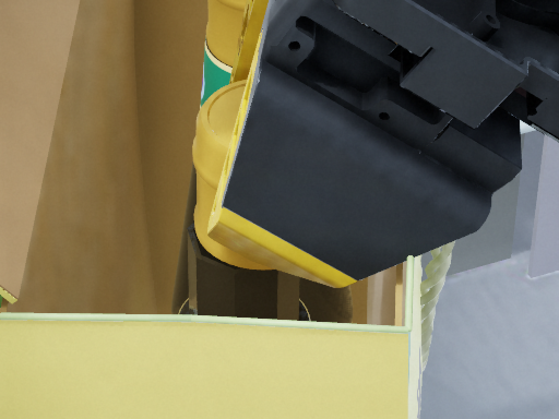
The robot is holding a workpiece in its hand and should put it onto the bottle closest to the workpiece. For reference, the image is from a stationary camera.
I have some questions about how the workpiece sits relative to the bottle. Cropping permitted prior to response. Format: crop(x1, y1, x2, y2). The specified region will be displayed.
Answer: crop(90, 70, 380, 360)
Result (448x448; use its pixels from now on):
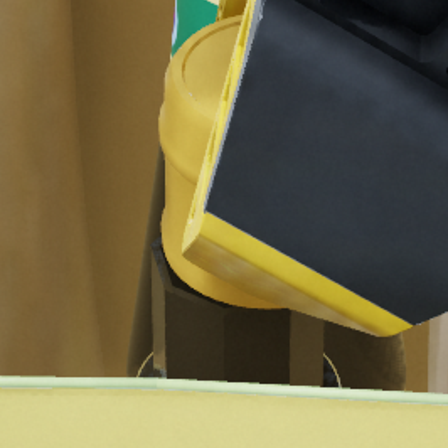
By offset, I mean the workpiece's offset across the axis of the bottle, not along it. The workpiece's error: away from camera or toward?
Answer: Away from the camera.
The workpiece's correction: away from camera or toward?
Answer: Toward the camera.
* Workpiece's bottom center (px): (267, 238)
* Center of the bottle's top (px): (238, 254)
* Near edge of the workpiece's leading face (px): (268, 309)
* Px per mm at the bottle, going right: 6.2
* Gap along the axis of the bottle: 2.3 mm
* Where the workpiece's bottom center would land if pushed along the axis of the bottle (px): (267, 249)
